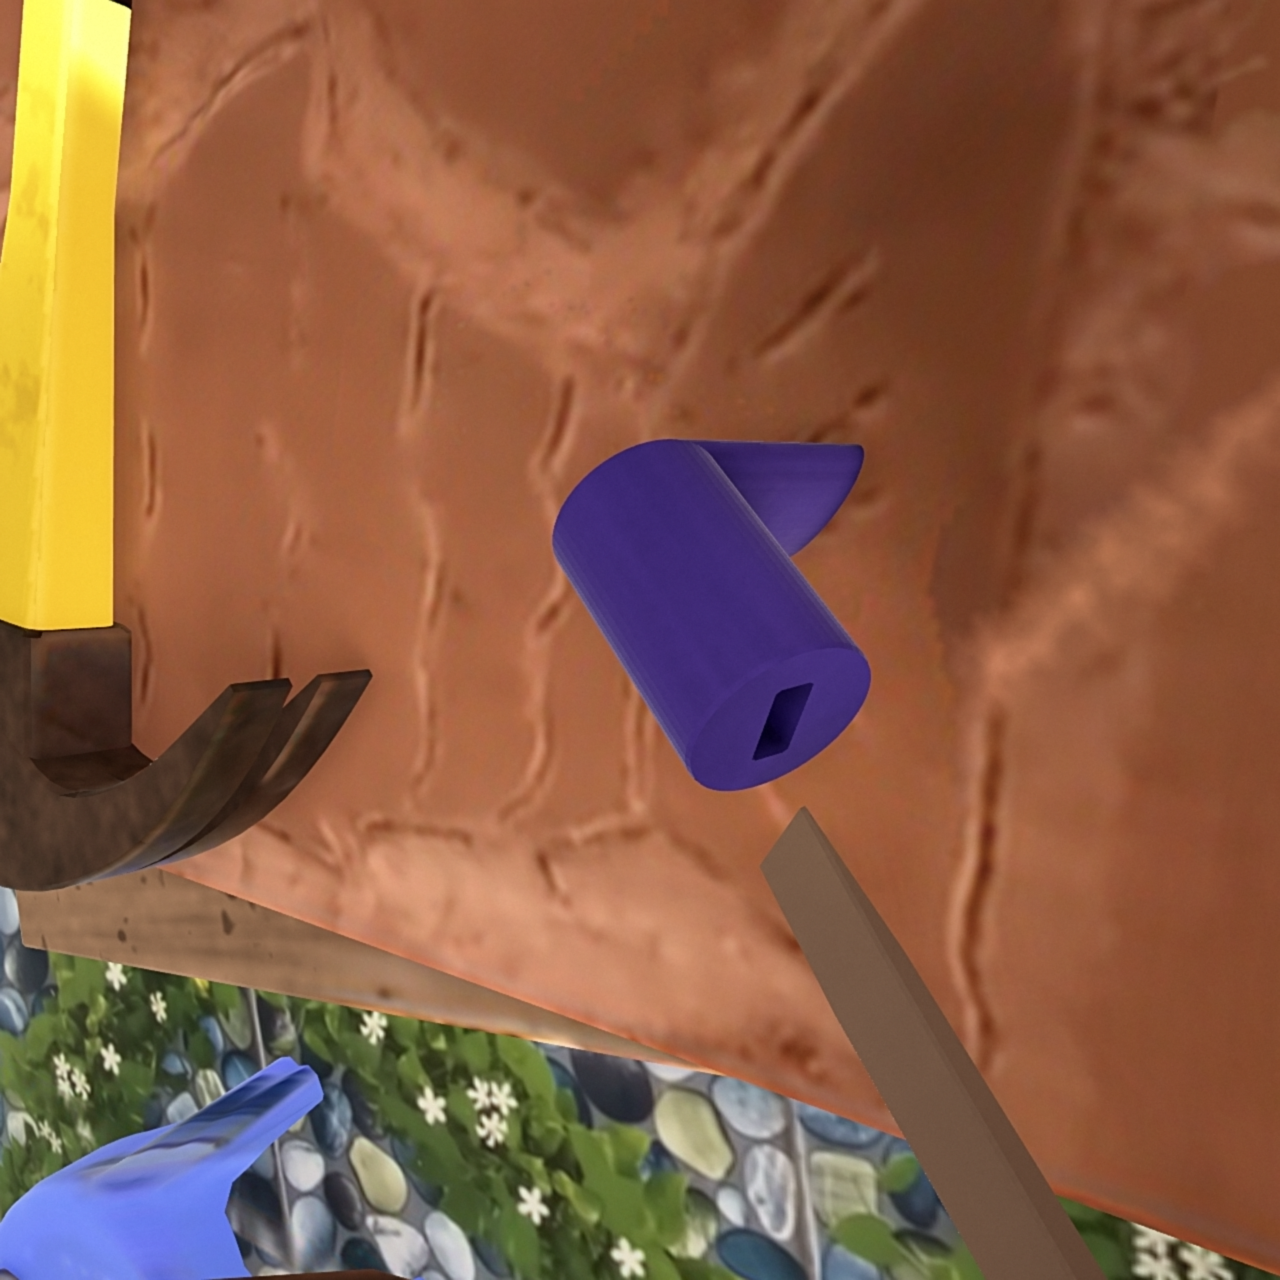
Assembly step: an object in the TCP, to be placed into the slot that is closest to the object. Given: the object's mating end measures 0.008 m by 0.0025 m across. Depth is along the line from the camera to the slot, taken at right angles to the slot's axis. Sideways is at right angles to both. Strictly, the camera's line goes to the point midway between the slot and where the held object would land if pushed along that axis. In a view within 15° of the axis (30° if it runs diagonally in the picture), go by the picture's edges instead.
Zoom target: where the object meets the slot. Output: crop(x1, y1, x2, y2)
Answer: crop(550, 630, 1200, 1280)
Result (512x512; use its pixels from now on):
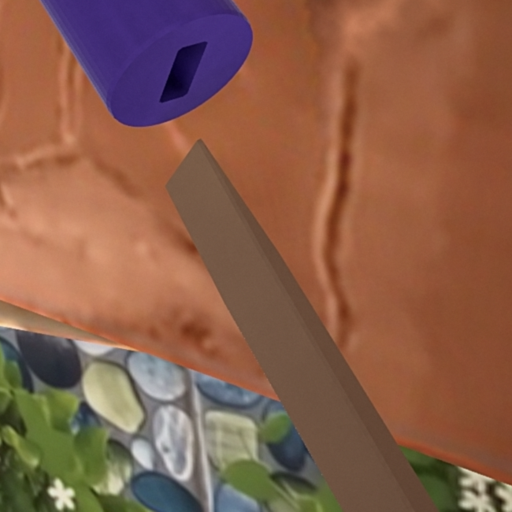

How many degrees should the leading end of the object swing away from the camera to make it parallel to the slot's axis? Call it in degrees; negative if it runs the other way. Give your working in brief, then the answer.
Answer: If it were straight, the object would be seen about 66° from end-on
It's seen about 61° from end-on
Its rear end leans 66 - 61 = 5° closer to the camera, so its leading end points farther from the camera
So: -5

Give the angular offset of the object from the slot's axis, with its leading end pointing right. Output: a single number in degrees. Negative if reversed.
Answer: 2

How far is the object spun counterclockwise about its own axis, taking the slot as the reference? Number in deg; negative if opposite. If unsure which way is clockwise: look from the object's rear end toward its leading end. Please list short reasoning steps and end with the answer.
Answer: Across its leading end, its midline runs from (166, 187) to (200, 138)
Matched to the slot, that would run from (174, 186) to (191, 139)
So it's rolled about 17° clockwise
So: -17

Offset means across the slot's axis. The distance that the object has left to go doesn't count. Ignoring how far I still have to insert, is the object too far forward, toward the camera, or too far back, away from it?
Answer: It's too far back.
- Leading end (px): (183, 163)
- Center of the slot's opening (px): (182, 72)
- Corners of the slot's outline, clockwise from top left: (178, 48), (208, 40), (186, 95), (158, 104)
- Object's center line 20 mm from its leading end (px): (278, 324)
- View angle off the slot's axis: 62 deg
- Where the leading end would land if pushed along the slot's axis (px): (149, 112)
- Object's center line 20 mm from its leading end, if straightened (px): (287, 324)
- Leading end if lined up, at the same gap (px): (218, 123)
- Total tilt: 5 deg
